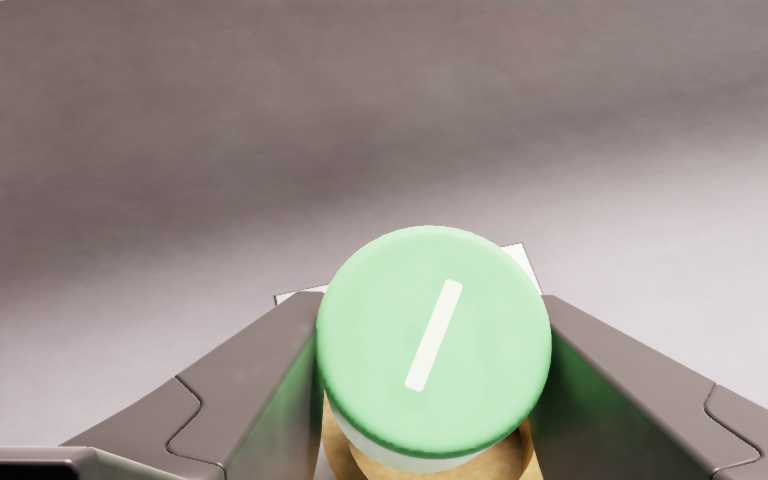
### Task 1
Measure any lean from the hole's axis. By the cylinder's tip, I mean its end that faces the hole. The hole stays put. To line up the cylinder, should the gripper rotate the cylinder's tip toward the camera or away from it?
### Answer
Rotate the tip 12° toward the camera.
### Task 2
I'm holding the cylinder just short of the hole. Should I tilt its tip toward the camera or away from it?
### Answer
Toward the camera.
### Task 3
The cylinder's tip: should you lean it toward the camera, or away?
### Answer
toward
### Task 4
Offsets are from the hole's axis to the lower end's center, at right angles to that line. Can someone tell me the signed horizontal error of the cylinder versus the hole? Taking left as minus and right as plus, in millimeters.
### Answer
-4.3 mm
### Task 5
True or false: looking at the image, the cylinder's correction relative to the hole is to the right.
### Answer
True
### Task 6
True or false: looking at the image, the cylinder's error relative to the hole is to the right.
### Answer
False
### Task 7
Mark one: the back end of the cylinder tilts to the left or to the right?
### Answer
right
